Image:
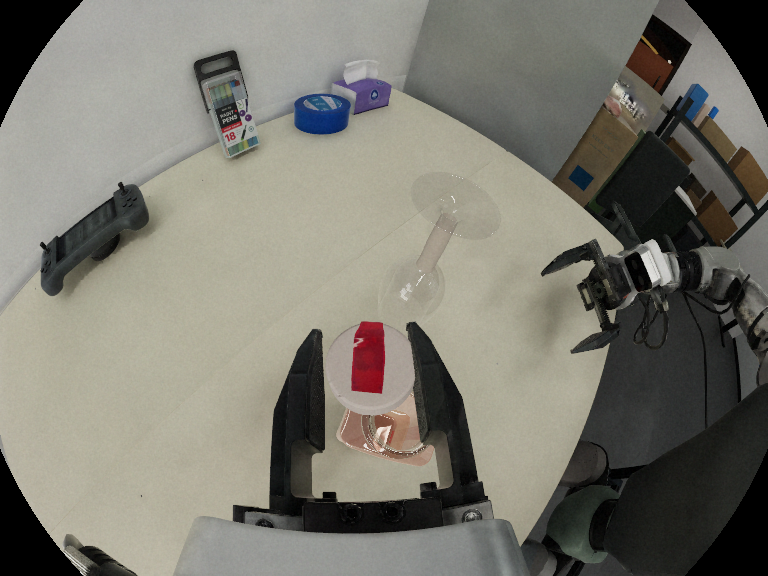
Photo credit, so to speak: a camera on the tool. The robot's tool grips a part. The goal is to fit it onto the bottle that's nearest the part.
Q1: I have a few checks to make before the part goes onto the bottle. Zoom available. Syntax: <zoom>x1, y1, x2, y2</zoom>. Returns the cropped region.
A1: <zoom>220, 260, 470, 510</zoom>
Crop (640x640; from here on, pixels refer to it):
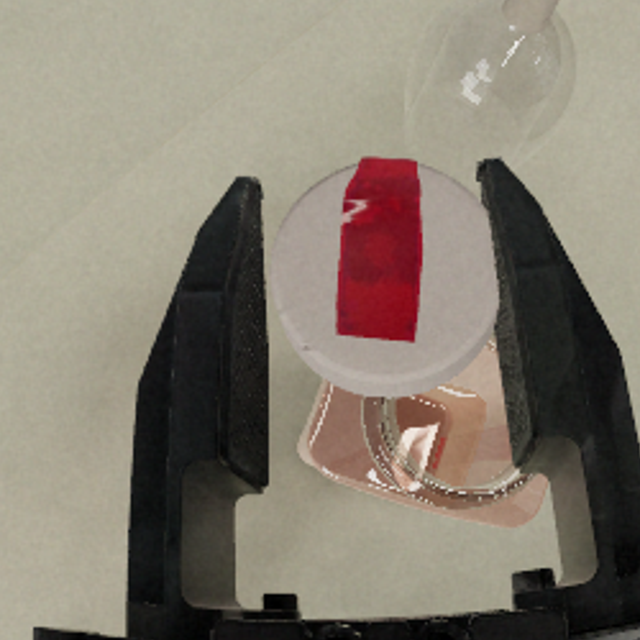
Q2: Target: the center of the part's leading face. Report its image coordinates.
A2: (389, 286)
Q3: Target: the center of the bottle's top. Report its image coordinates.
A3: (480, 407)
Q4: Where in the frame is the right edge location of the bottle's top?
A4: (568, 404)
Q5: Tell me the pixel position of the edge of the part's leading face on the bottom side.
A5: (387, 398)
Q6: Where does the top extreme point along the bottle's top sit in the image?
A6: (478, 317)
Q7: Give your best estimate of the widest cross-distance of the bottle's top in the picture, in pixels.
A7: 182 px
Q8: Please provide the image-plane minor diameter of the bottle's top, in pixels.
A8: 178 px
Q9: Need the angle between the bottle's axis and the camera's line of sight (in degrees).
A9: 16 degrees
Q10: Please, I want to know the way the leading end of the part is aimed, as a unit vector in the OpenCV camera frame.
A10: [-0.01, 0.51, 0.86]
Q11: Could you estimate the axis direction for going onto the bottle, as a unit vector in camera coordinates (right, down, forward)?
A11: [-0.18, 0.51, 0.84]
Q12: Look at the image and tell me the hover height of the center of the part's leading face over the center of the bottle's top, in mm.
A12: 10.4 mm
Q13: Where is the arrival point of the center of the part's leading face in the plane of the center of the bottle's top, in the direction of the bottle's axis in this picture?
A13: (381, 299)
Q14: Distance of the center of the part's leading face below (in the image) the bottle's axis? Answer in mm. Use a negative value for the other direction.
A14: -20.6
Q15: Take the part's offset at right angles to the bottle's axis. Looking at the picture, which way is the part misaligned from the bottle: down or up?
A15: Up
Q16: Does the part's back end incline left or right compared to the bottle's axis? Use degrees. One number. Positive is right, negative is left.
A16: -10
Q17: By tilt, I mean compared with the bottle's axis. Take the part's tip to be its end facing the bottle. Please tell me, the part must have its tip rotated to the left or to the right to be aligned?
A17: To the left.
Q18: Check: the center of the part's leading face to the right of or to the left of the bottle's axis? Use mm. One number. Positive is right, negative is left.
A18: -18.9
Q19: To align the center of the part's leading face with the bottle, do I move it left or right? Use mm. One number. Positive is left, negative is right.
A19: -18.9
